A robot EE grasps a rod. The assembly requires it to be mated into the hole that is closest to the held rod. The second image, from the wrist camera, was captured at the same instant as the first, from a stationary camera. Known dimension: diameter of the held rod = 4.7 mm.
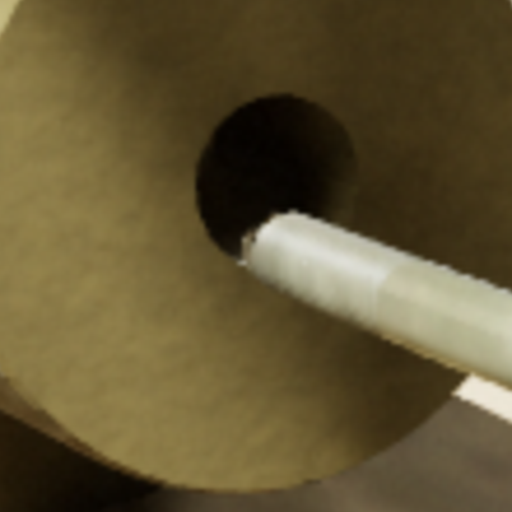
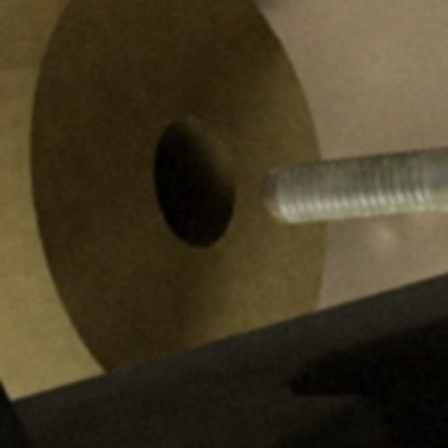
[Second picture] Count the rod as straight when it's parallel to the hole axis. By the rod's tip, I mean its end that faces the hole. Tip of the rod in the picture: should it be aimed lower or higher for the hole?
lower

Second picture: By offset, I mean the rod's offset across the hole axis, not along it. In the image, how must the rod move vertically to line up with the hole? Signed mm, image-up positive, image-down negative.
+2.0 mm

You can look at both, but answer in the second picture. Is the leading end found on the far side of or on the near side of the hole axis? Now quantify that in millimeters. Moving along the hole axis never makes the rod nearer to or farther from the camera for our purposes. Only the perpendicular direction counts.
3.4 mm to the far side

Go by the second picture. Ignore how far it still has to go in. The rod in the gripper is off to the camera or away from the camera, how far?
Away from the camera, 3.4 mm.
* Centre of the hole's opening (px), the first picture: (278, 183)
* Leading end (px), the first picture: (266, 244)
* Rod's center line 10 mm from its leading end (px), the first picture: (357, 280)
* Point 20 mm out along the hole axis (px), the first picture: (477, 257)
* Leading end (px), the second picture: (264, 196)
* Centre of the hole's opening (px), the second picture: (195, 181)
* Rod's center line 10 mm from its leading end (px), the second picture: (372, 185)
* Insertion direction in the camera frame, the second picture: [-0.86, 0.18, 0.48]
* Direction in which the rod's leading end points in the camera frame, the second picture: [-0.86, 0.13, 0.49]
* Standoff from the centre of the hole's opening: 3.9 mm
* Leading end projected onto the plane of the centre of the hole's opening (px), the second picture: (224, 202)
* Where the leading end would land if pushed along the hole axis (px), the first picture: (230, 230)

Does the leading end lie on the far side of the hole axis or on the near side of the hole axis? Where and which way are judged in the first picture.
Near side

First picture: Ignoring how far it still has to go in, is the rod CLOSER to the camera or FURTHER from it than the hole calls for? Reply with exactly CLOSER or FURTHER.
CLOSER
